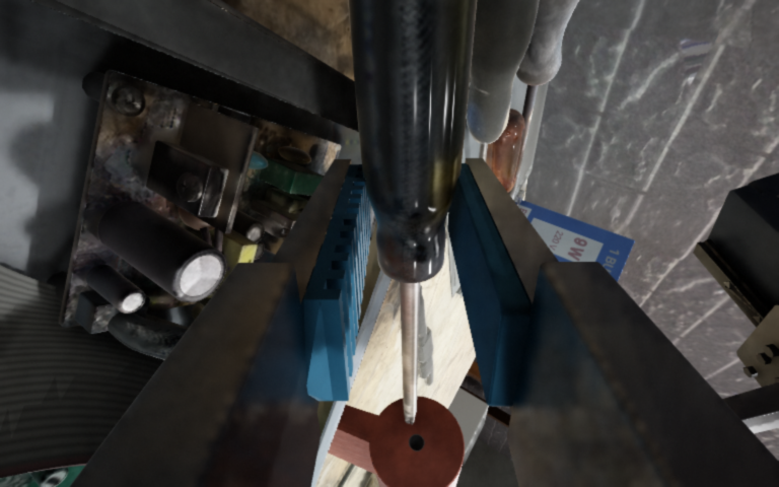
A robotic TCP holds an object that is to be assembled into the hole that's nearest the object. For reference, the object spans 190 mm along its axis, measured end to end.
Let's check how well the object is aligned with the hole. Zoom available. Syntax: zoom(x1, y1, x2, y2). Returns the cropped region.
zoom(380, 370, 490, 480)
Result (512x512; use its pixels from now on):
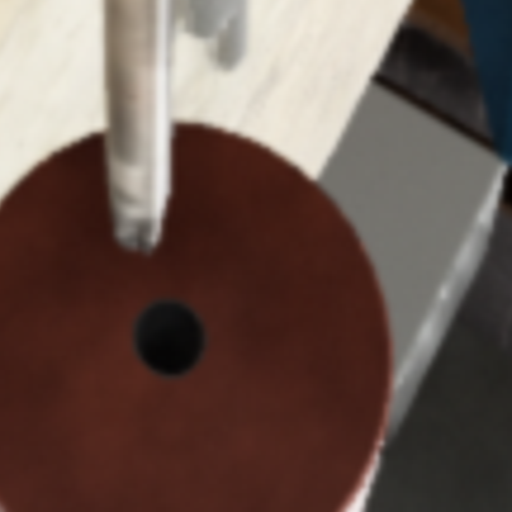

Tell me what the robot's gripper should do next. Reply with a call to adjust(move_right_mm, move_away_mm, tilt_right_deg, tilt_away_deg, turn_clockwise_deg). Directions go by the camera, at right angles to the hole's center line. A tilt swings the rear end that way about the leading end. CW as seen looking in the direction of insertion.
adjust(2.4, -5.1, -1, -3, 0)

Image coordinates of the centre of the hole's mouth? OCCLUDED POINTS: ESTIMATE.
(169, 338)

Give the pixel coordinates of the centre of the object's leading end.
(139, 242)

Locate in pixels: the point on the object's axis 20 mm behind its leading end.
(139, 145)

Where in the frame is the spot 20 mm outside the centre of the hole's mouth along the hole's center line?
(167, 264)

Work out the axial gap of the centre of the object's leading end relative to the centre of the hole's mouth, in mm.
10.1 mm

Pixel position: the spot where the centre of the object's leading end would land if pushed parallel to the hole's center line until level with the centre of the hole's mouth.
(141, 280)

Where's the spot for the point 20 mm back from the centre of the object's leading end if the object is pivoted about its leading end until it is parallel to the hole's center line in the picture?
(134, 158)
